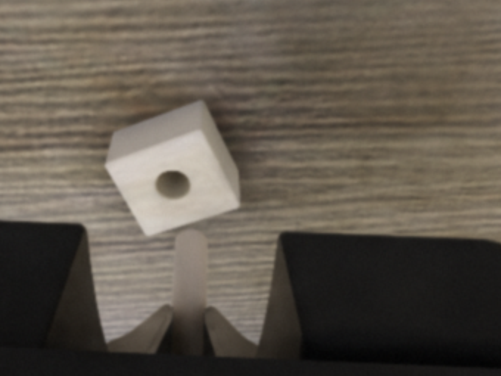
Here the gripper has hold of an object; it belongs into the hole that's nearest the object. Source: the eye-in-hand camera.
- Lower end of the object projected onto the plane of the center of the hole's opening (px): [192, 218]
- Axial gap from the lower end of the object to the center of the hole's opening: 8.0 mm
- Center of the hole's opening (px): [172, 186]
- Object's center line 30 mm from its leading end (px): [186, 346]
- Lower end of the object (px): [191, 240]
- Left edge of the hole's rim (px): [155, 184]

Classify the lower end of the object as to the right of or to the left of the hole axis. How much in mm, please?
Right, 6.2 mm
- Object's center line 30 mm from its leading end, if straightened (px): [186, 344]
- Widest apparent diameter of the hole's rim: 34 px
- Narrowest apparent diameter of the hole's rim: 27 px

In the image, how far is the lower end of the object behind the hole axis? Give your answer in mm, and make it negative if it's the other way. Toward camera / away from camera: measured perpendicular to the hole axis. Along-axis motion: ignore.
10.9

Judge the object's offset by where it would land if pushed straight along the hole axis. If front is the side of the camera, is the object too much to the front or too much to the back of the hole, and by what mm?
Too much to the back, 10.9 mm.
